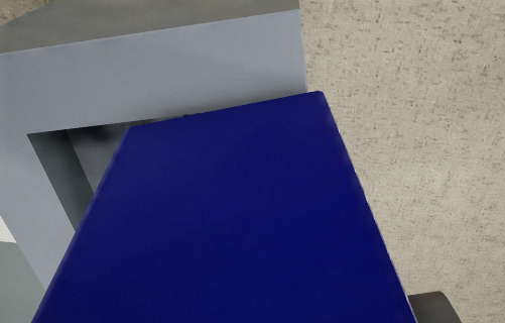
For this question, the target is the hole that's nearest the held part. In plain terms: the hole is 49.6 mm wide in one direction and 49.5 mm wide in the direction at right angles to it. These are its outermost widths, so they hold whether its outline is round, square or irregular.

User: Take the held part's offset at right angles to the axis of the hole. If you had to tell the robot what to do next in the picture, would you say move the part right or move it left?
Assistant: I'd say move it left.

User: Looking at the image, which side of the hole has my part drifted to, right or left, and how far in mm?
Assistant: Right, 21.2 mm

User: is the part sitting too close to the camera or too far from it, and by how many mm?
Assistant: too close to the camera, 16.2 mm

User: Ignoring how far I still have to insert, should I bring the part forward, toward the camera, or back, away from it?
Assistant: I should bring it back.

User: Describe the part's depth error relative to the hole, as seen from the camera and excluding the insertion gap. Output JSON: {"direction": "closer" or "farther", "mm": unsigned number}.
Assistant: {"direction": "closer", "mm": 16.2}

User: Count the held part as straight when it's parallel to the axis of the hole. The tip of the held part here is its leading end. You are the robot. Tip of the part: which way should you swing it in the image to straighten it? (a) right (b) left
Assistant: a

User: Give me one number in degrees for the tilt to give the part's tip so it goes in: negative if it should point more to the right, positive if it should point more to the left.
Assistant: -5°

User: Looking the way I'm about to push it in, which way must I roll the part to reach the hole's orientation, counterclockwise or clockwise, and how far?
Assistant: Clockwise, 2°.

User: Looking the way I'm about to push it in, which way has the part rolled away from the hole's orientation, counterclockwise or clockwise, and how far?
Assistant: Counterclockwise, 2°.
